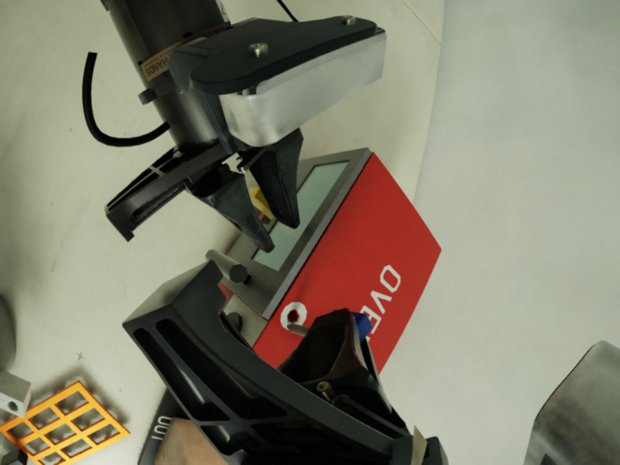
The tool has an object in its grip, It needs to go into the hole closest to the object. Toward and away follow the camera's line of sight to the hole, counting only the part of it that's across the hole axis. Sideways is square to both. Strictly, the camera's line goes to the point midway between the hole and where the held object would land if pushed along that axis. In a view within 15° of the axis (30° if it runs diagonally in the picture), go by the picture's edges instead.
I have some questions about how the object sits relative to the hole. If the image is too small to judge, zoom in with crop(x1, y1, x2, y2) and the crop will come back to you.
crop(220, 290, 320, 390)
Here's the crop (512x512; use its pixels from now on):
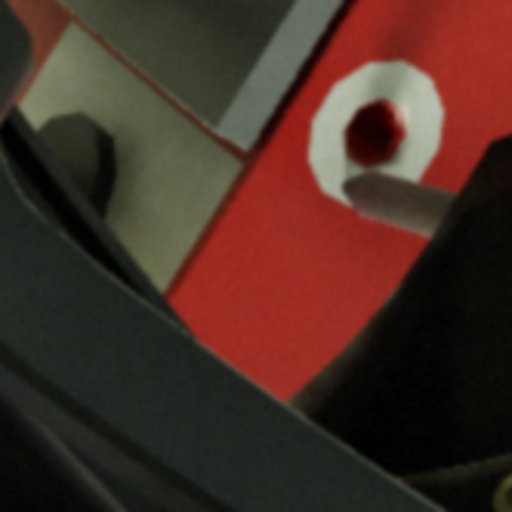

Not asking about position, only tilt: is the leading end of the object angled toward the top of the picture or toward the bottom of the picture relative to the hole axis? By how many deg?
11° down

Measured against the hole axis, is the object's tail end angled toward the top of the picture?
Yes

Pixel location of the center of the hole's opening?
(377, 134)

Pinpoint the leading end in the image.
(347, 186)

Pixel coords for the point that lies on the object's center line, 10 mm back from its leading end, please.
(393, 200)

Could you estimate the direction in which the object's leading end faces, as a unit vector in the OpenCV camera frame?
[-0.63, 0.09, 0.78]

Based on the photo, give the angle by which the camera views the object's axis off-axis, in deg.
36

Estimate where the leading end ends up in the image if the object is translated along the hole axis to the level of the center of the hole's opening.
(343, 183)

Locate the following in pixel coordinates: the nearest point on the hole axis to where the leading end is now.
(381, 137)
